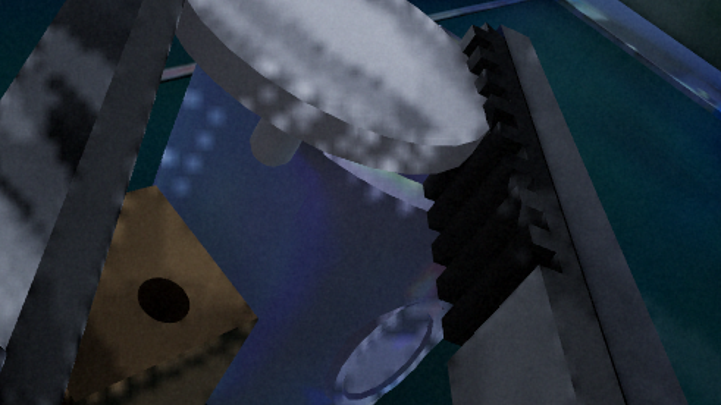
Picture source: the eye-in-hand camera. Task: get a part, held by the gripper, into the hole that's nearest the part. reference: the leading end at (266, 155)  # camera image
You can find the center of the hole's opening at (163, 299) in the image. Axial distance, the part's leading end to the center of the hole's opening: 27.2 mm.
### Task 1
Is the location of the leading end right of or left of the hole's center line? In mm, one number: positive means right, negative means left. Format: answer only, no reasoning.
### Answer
2.2
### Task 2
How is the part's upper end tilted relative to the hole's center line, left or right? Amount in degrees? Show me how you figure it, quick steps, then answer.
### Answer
Leading end at (266, 155)
10 mm back along its center line: (310, 78)
If it were straight, that would be at (309, 79)
The difference has a component of 0.7 px right
At about 10.52 px/mm, that's 0.7 / 10.52 = 0.1 mm
Its upper end leans asin(0.1 / 10) = 1° that way, so its leading end points left
So: right, 1°
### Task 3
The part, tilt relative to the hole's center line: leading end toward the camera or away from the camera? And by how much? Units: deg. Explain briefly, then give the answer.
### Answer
If it were straight, the part would be seen about 56° from end-on
It's seen about 57° from end-on
Its upper end leans 57 - 56 = 1° away from the camera, so its leading end points toward the camera
So: toward, 1°
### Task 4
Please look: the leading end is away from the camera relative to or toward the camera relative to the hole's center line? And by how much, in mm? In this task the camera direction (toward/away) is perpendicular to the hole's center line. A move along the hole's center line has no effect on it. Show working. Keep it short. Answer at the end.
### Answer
Leading end at (266, 155), hole at (163, 299)
Gap along the axis ≈ 27.2 mm
Pushed straight in, it lands at (170, 326)
Its miss has a component of 20.5 px toward the camera
Scale that way ≈ 6.62 px/mm
Offset = 20.5 / 6.62 = 3.1 mm
So: toward, 3.1 mm
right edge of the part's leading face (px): (286, 166)
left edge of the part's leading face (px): (246, 144)
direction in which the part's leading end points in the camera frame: [-0.44, 0.80, 0.42]
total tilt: 2°
